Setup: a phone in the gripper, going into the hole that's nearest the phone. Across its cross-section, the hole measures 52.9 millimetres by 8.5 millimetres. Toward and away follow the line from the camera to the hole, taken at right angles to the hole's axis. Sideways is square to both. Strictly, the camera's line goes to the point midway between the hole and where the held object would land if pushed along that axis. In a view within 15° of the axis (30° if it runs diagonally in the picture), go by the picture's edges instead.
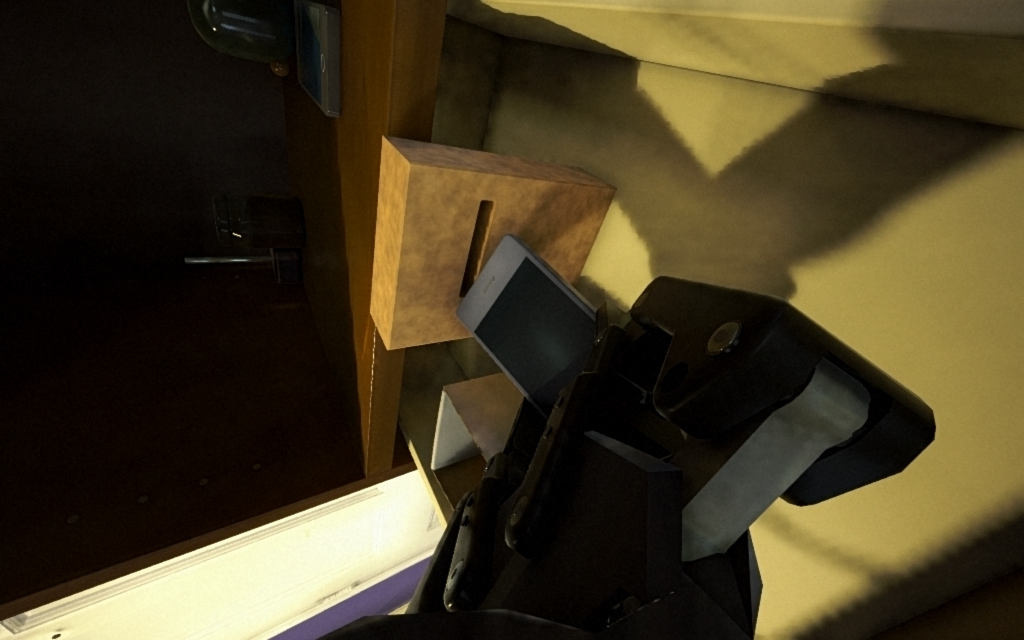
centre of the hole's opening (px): (476, 252)
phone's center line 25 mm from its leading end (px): (515, 307)
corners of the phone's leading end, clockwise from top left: (505, 231), (514, 233), (462, 311), (453, 311)
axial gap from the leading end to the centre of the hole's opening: 5.5 mm
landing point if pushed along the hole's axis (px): (477, 268)
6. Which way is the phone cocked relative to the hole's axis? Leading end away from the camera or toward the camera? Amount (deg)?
18° toward
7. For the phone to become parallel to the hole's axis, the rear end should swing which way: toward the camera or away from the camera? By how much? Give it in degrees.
18° toward
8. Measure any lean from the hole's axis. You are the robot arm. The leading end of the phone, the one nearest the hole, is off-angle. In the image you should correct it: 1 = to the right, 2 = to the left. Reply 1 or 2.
1
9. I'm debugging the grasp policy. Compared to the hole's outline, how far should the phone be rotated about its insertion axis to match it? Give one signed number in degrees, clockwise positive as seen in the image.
-17°
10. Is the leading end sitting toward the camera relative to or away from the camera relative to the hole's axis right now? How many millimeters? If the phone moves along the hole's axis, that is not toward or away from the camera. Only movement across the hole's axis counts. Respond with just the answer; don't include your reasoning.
8.2 mm away
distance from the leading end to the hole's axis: 9.5 mm
